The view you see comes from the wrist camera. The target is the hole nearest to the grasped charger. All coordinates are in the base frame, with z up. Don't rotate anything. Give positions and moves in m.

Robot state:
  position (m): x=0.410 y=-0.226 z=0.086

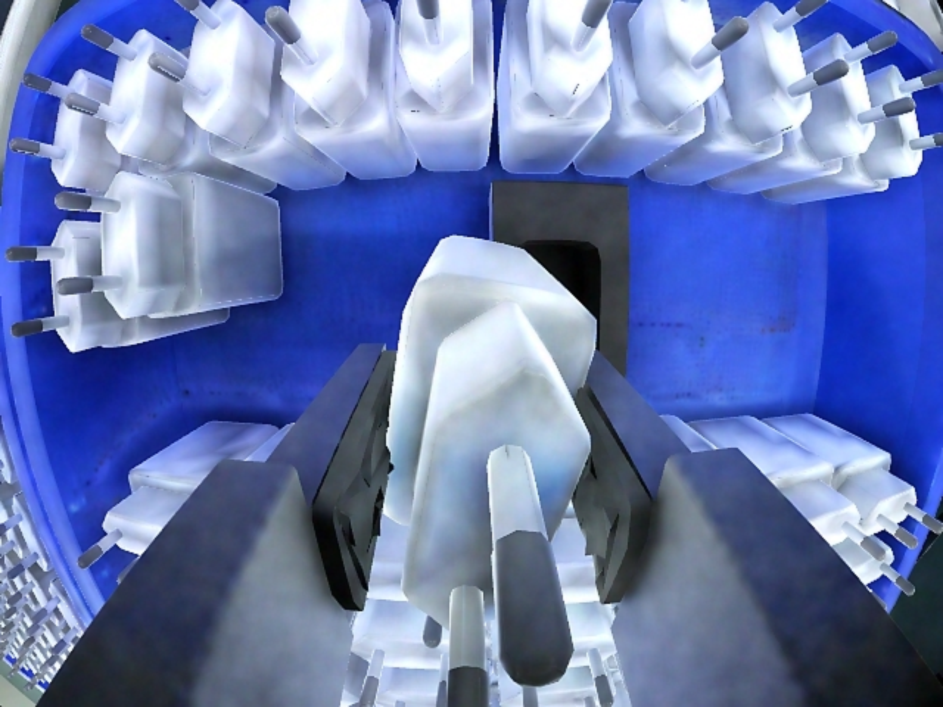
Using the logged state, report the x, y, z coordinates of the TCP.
x=0.410 y=-0.226 z=0.086
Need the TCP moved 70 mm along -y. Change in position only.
x=0.000 y=-0.070 z=0.000
